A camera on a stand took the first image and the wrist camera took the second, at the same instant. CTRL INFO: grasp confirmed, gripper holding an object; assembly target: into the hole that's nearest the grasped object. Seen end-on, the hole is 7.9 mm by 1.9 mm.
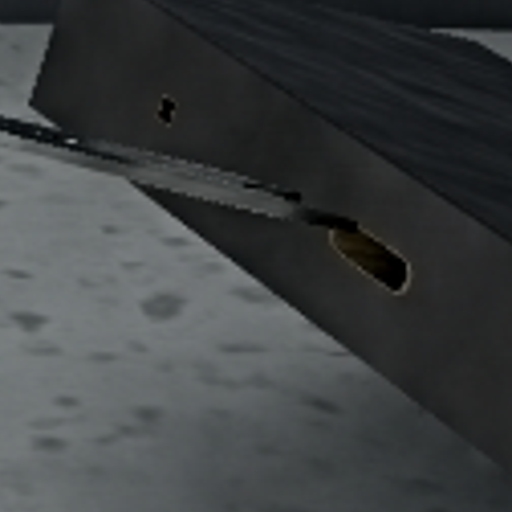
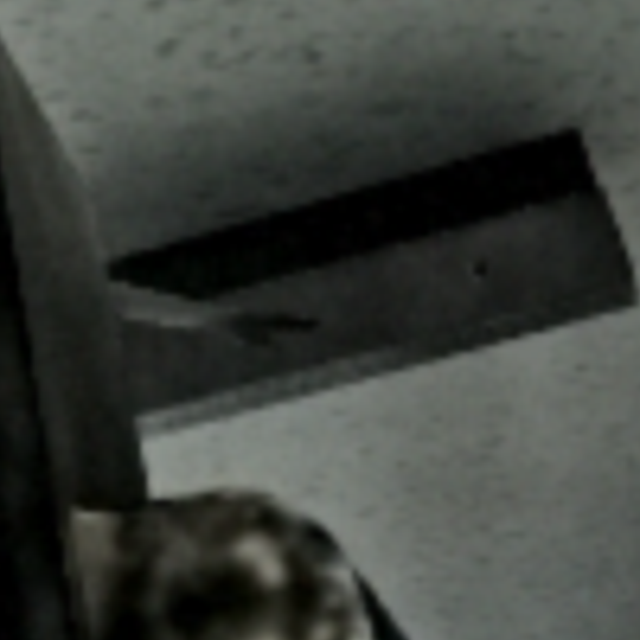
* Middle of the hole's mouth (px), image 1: (369, 255)
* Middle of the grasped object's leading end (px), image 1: (325, 212)
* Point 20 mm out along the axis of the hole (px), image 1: (79, 202)
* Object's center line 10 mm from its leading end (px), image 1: (187, 177)
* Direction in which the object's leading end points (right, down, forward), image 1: [0.80, 0.27, 0.54]
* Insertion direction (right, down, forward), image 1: [0.82, 0.22, 0.52]
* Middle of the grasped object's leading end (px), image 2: (291, 334)
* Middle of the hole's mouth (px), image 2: (270, 329)
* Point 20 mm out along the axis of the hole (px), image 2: (246, 314)
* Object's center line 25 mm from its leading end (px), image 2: (262, 328)
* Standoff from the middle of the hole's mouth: 2.2 mm
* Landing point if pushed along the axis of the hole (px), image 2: (293, 335)
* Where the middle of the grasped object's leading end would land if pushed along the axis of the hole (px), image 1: (355, 218)

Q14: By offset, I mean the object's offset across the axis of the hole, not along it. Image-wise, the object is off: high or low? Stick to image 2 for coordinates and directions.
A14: Low

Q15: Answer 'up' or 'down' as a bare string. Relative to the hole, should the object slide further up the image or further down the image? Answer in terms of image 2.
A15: up

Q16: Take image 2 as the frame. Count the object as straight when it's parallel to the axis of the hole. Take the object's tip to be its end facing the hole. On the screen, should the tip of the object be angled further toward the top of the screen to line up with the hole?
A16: No

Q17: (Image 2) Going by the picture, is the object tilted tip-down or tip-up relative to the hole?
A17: tip-up

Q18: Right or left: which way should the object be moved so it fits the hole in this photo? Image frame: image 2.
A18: left

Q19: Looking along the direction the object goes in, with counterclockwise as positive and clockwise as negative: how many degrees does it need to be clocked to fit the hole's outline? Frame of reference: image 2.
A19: -6°

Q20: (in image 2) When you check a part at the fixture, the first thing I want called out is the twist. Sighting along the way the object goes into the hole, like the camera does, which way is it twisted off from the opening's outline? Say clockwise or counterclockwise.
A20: counterclockwise

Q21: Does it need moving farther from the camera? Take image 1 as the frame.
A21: No.

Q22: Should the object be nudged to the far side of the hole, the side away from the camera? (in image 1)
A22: No
